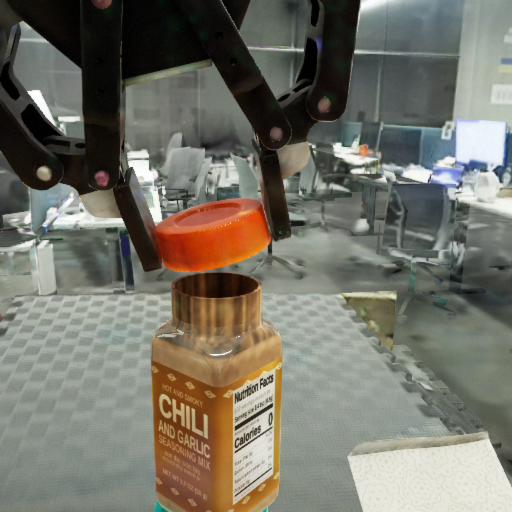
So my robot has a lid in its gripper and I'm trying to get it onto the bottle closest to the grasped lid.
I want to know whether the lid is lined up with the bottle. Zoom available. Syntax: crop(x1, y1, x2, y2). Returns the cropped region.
crop(140, 160, 320, 340)
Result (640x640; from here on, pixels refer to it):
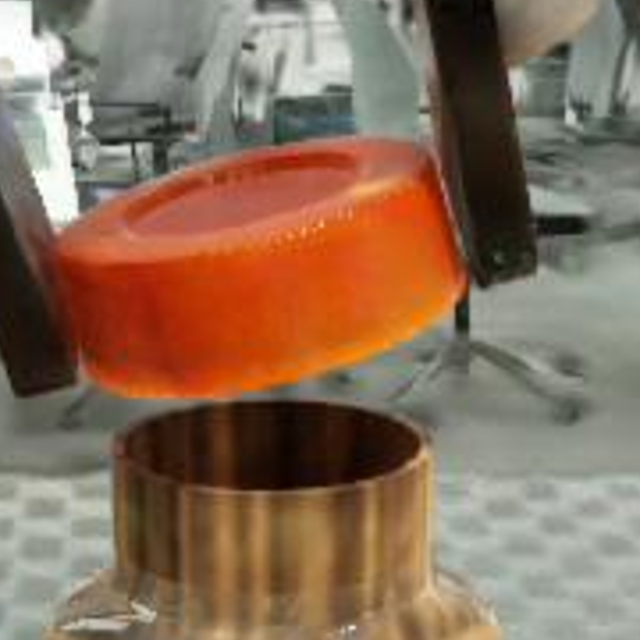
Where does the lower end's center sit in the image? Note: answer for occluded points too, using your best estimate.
[275, 320]
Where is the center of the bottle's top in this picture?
[274, 441]
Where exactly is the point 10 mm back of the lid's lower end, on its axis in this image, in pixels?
[254, 237]
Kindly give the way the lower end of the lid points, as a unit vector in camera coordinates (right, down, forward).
[0.21, 0.92, 0.32]
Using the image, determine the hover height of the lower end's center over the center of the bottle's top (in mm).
14.3 mm
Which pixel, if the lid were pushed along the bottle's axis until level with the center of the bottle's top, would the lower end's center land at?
[275, 440]
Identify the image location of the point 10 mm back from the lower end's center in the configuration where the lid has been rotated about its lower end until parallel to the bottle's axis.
[274, 234]
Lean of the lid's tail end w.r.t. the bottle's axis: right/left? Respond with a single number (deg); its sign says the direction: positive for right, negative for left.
-13.4
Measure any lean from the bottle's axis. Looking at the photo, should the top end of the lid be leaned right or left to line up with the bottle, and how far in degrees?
Right, 13.4°
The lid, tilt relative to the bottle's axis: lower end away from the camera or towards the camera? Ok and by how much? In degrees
Away, 3.5°
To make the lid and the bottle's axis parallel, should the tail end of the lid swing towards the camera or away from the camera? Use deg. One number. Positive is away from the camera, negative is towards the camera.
+3.5
